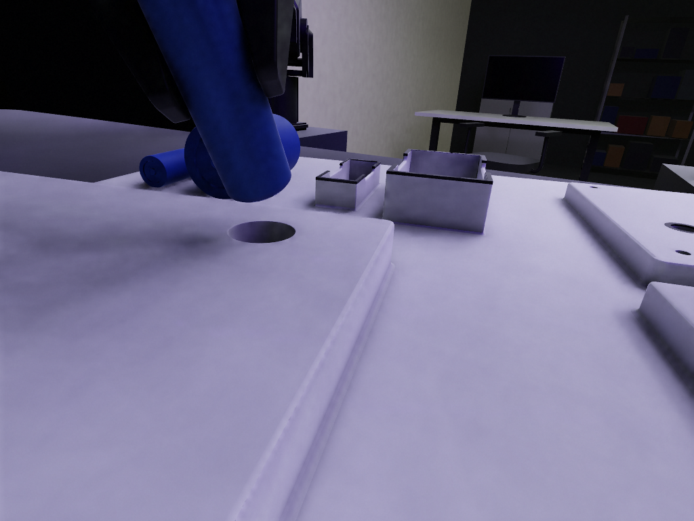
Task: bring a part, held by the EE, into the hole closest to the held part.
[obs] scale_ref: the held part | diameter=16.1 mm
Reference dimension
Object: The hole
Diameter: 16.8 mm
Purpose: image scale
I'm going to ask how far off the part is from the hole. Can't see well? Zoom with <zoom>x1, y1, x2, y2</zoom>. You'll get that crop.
<zoom>10, 0, 430, 420</zoom>
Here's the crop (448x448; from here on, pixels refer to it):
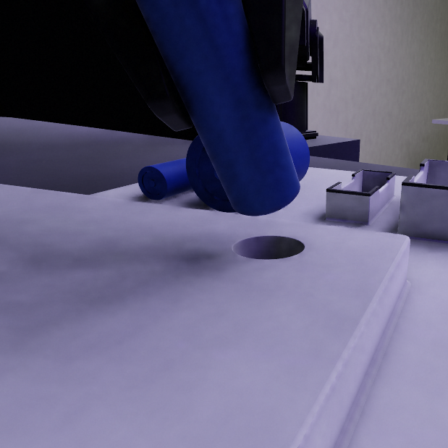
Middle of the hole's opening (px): x=268, y=246
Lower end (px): x=266, y=195
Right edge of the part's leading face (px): x=300, y=186
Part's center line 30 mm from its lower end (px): x=213, y=58
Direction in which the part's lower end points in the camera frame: [0.17, 0.69, 0.71]
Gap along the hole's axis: 12.4 mm
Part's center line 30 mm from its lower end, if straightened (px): x=261, y=47
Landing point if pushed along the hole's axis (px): x=268, y=246
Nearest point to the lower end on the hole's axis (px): x=267, y=195
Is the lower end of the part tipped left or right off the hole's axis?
Right
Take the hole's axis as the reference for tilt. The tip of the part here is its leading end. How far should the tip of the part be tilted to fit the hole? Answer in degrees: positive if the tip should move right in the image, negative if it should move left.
-16°
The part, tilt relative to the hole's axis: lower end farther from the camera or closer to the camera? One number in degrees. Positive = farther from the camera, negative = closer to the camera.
20
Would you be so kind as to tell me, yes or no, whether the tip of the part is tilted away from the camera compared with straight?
Yes
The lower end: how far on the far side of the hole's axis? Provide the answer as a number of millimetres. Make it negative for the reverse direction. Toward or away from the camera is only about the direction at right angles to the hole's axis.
-0.3
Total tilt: 26°
